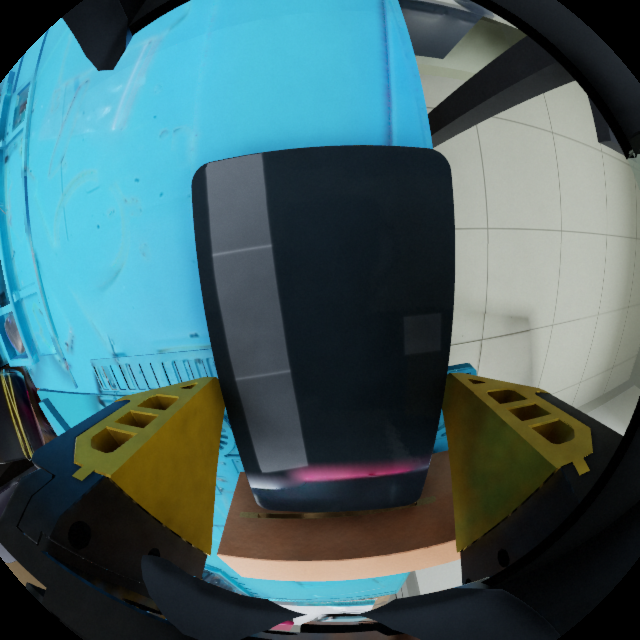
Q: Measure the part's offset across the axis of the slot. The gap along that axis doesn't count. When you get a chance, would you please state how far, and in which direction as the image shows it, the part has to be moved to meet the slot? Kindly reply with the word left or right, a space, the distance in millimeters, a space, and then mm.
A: left 1.5 mm

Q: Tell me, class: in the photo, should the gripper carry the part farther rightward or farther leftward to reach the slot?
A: It should carry it farther leftward.

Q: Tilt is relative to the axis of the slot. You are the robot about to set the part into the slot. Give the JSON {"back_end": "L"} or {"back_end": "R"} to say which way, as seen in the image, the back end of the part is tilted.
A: {"back_end": "R"}

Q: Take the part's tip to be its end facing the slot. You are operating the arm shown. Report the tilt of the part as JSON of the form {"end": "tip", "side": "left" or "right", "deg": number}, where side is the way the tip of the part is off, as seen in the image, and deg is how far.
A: {"end": "tip", "side": "left", "deg": 5}

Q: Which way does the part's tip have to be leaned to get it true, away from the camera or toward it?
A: Away
